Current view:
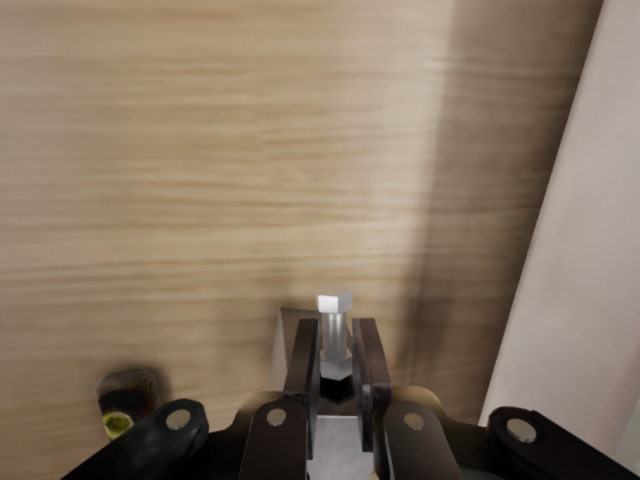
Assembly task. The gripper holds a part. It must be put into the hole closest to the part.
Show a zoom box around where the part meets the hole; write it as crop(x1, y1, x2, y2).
crop(260, 260, 430, 430)
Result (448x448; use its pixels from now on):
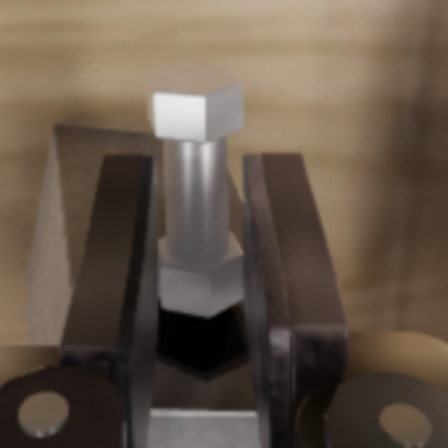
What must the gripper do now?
Tilt the part's tail end 14° to the right and 2° toward the viewer, pivoting on its leading end. Shift the part 3 mm toward the viewer. Then push it straight in.
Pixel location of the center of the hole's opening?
[192, 328]
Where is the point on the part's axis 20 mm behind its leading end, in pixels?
[195, 157]
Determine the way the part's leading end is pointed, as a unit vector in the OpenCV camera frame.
[0.03, 0.98, 0.19]
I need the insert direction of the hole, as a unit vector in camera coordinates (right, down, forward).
[-0.19, 0.94, 0.27]
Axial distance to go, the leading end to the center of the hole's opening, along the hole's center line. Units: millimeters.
4 mm
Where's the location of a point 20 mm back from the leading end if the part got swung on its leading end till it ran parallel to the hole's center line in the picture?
[230, 165]
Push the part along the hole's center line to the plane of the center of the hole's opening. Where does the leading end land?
[193, 316]
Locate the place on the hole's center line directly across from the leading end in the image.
[198, 303]
